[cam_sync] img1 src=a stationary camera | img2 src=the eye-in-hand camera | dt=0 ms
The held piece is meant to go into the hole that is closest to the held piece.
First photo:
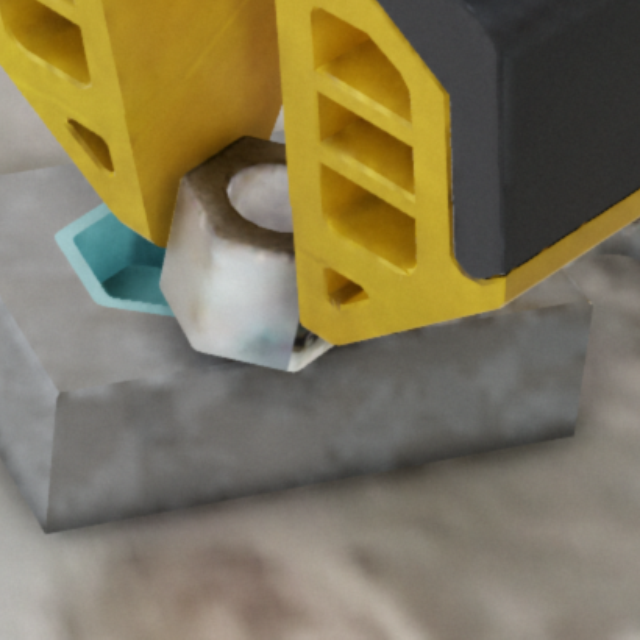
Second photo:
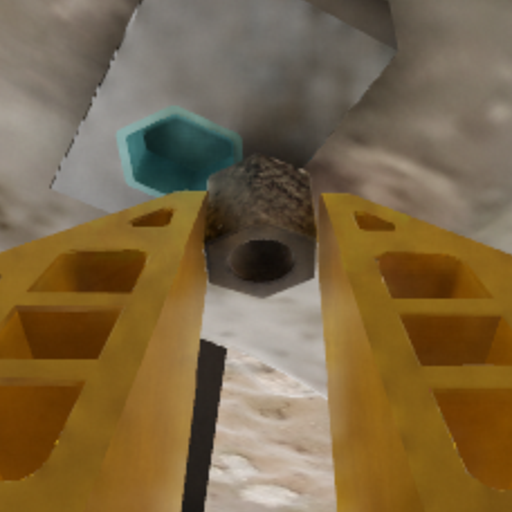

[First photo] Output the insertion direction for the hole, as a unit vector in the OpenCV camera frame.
[-0.09, 0.84, 0.53]

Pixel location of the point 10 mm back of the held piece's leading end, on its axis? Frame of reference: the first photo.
[274, 228]

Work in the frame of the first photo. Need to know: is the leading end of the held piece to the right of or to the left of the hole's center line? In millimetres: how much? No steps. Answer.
right, 8.6 mm

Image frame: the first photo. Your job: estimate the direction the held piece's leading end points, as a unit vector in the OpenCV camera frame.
[-0.17, 0.79, 0.59]

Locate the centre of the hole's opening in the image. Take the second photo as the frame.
[181, 160]

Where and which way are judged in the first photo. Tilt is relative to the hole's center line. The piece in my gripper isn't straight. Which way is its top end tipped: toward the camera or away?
Toward the camera.

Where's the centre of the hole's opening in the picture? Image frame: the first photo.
[175, 253]

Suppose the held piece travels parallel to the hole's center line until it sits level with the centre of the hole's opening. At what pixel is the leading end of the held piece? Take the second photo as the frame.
[261, 183]

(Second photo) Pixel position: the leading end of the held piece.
[259, 195]

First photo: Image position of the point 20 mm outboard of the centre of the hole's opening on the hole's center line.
[190, 86]

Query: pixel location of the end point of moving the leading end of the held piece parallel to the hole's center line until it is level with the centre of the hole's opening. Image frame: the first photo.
[254, 330]

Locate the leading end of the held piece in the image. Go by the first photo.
[257, 306]

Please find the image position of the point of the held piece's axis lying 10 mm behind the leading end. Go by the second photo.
[261, 241]

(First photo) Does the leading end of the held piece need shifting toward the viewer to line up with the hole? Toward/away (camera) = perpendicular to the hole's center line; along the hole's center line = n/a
no

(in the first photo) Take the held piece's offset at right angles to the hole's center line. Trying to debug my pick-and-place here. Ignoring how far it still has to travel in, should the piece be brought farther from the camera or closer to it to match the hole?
Farther

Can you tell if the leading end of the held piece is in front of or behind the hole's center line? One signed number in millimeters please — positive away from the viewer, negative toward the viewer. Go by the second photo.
1.8

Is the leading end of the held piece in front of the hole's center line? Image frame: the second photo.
no

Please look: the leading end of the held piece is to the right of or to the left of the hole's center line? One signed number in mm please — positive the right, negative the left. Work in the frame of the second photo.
14.5

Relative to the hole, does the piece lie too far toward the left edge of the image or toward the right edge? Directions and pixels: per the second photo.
It lies too far toward the right edge.
